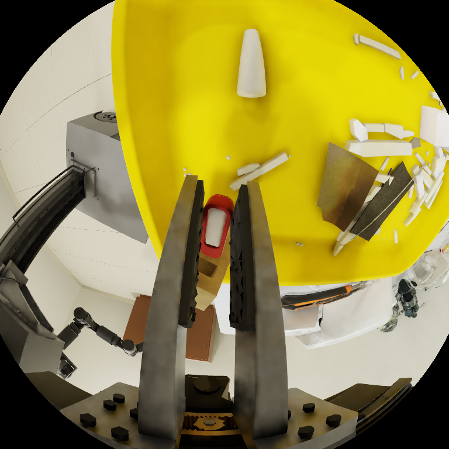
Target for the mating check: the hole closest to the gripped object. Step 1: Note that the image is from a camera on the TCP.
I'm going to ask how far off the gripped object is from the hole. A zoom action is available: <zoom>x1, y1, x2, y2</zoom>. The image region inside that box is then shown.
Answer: <zoom>150, 170, 270, 290</zoom>
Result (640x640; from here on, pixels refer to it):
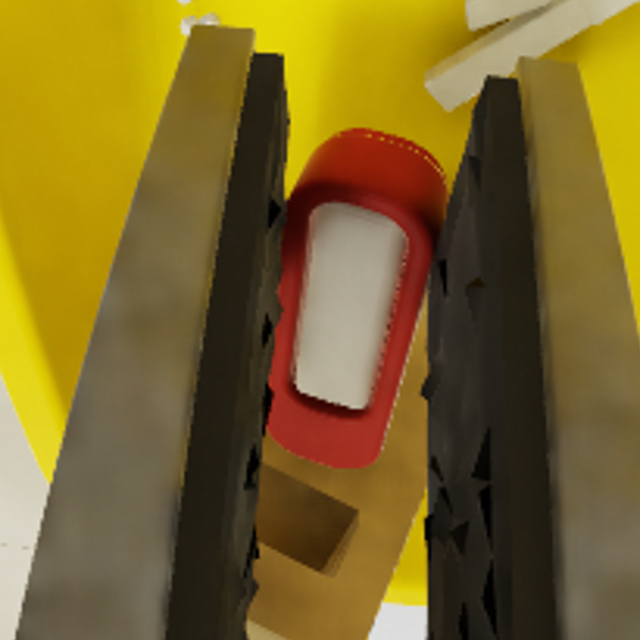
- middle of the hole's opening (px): (291, 516)
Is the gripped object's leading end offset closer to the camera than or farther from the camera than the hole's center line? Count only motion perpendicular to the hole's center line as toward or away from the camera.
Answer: farther
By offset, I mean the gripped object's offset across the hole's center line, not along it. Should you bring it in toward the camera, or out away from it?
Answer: In toward the camera
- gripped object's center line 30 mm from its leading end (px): (363, 238)
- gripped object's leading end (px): (326, 436)
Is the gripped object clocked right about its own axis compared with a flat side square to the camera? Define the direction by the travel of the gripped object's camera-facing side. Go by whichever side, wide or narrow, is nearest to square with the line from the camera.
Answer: no
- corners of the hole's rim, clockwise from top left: (250, 456), (363, 513), (334, 579), (214, 518)
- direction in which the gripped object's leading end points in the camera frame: [-0.16, 0.65, 0.74]
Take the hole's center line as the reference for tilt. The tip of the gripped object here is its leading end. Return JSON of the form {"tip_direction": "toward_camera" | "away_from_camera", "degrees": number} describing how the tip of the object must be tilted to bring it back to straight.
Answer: {"tip_direction": "toward_camera", "degrees": 8}
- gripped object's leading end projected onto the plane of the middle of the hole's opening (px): (293, 502)
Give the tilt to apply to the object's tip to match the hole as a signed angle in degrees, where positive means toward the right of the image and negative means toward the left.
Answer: -8°
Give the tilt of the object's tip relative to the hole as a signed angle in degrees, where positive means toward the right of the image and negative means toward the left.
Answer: +8°
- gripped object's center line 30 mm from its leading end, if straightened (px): (430, 228)
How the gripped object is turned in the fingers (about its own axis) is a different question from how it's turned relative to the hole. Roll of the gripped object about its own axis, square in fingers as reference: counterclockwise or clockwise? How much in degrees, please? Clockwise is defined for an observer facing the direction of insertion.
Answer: clockwise, 14°
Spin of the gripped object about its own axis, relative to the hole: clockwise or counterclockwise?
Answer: counterclockwise
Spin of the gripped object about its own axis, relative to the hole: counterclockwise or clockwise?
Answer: counterclockwise
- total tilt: 12°
